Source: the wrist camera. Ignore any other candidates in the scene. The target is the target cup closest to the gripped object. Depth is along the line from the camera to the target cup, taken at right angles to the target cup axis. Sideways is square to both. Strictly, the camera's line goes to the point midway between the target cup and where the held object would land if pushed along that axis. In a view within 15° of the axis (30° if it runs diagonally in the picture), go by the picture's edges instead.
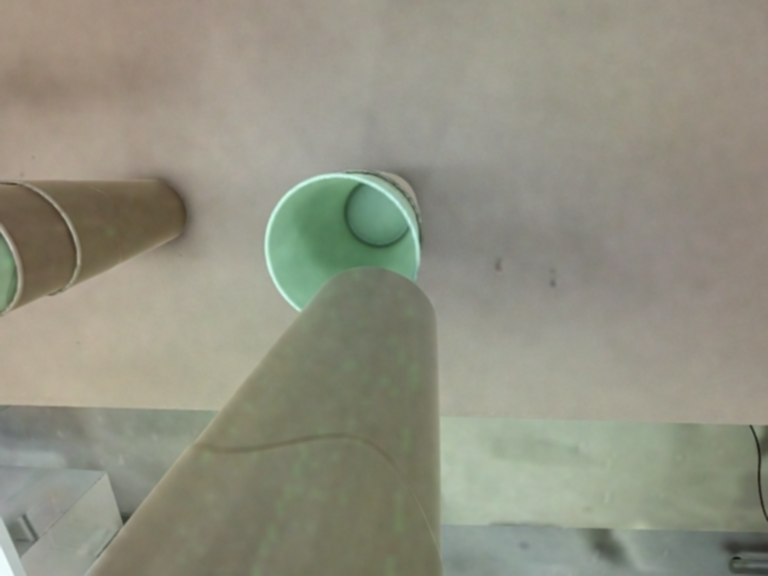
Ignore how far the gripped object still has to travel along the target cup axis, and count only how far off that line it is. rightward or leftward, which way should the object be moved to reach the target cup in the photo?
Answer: leftward
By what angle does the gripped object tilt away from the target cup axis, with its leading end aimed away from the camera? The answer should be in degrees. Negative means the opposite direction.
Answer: -11
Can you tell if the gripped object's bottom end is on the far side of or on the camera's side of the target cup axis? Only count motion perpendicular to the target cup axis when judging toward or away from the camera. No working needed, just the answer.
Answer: Far side
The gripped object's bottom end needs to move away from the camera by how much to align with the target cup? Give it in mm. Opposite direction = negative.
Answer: -14.5
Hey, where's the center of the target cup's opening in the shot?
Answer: (340, 255)
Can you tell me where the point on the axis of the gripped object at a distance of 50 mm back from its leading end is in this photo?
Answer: (351, 388)
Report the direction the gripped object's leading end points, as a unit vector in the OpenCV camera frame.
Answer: [0.17, -0.48, 0.86]
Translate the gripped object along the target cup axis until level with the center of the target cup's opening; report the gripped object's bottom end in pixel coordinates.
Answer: (380, 305)
